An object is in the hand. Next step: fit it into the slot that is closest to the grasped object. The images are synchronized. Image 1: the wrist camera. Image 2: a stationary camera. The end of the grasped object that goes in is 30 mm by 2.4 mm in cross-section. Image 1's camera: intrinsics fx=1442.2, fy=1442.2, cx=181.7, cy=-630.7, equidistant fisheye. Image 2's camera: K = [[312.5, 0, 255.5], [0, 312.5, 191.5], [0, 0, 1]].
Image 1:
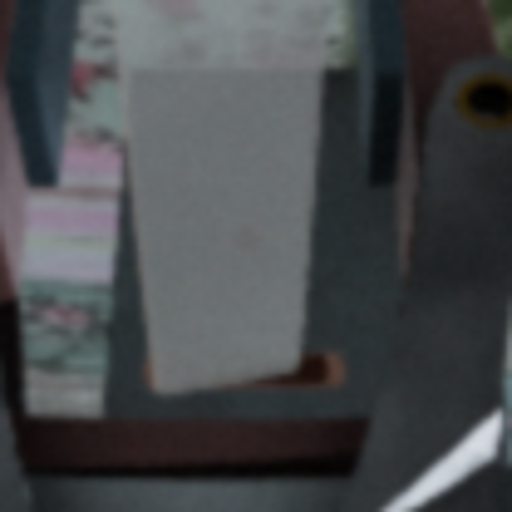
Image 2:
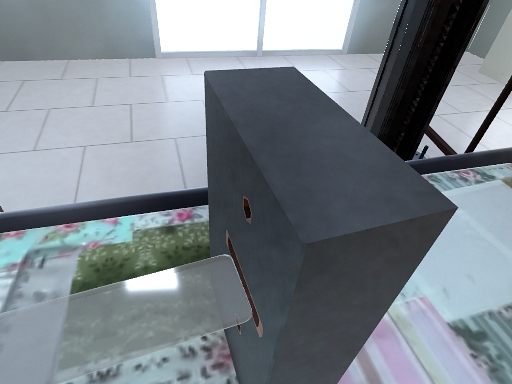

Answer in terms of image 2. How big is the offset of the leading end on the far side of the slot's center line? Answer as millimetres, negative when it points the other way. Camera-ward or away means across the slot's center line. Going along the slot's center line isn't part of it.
-4
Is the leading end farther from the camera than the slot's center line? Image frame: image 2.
No
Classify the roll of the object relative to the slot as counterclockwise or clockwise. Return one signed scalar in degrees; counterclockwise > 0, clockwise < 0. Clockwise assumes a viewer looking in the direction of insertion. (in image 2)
13
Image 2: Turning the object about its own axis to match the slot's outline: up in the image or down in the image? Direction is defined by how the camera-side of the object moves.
Down
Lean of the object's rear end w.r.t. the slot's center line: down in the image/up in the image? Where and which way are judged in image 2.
Down
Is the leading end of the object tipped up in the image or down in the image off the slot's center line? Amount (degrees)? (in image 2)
Up, 2°
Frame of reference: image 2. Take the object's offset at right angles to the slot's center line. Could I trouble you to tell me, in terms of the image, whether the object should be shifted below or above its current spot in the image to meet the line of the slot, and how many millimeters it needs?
Above, 1 mm
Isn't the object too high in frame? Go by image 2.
No
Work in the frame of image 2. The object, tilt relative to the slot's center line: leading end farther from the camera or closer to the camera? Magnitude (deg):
Closer, 5°
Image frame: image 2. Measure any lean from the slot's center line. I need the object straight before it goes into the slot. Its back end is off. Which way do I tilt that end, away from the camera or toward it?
Toward the camera.
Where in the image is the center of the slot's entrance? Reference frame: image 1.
(244, 370)
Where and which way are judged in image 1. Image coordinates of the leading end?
(227, 381)
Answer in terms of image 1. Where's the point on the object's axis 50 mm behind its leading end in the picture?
(225, 264)
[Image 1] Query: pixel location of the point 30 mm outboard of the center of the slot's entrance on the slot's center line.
(241, 315)
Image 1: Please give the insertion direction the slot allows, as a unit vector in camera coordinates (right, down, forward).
[0.05, 0.88, 0.47]
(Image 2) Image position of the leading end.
(241, 282)
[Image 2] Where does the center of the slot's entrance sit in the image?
(241, 278)
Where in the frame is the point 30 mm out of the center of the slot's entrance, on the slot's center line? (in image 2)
(150, 301)
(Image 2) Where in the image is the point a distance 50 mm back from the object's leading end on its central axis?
(75, 330)
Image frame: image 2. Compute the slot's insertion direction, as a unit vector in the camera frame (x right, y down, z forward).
[0.94, -0.16, 0.30]
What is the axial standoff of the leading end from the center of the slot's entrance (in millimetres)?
1 mm
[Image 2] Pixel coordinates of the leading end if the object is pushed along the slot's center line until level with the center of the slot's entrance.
(245, 281)
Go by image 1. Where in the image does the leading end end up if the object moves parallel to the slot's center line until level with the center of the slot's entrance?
(227, 383)
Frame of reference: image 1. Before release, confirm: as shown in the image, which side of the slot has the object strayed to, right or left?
Left
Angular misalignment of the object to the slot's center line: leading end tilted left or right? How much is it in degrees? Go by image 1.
Left, 1°
